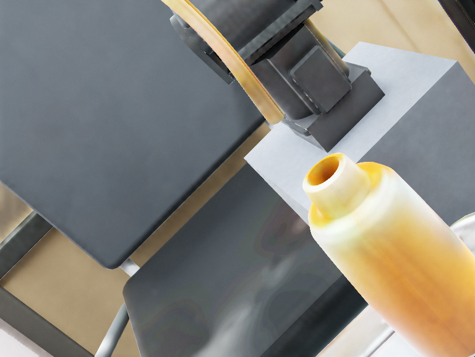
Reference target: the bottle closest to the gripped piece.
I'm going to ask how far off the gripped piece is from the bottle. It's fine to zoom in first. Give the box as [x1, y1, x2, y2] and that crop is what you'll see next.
[210, 50, 380, 220]
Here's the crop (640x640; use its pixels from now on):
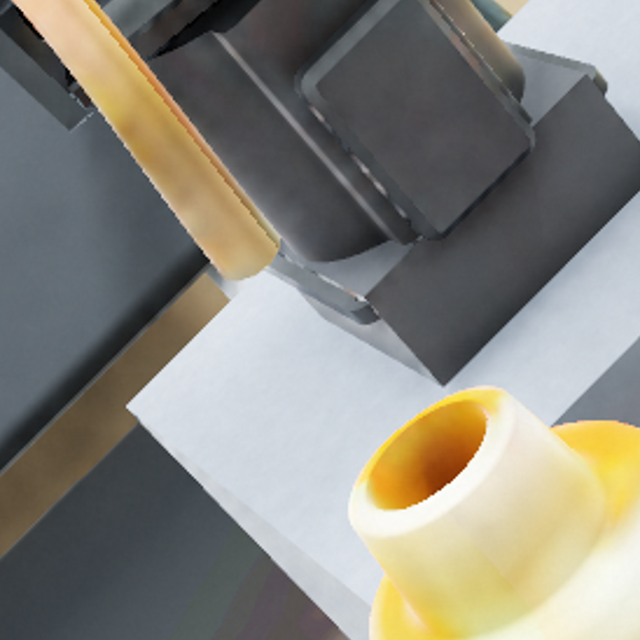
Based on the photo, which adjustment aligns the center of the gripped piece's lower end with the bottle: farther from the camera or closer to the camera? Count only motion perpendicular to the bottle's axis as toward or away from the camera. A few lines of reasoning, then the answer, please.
Leading end at [255, 260], bottle at [426, 456]
Gap along the axis ≈ 27.2 mm
Pushed straight in, it lands at [422, 444]
Its miss has a component of 12.1 px farther from the camera
Scale that way ≈ 4.72 px/mm
Offset = 12.1 / 4.72 = 2.6 mm
Final answer: Closer
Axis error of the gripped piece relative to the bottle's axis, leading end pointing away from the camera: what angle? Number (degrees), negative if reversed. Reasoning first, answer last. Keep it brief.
If it were straight, the gripped piece would be seen about 67° from end-on
It's seen about 59° from end-on
Its upper end leans 67 - 59 = 8° closer to the camera, so its leading end points farther from the camera
Final answer: +8
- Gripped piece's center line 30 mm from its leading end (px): [60, 55]
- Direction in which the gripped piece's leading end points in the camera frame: [0.62, 0.57, 0.54]
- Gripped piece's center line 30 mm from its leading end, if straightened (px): [54, 37]
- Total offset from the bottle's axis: 2.6 mm
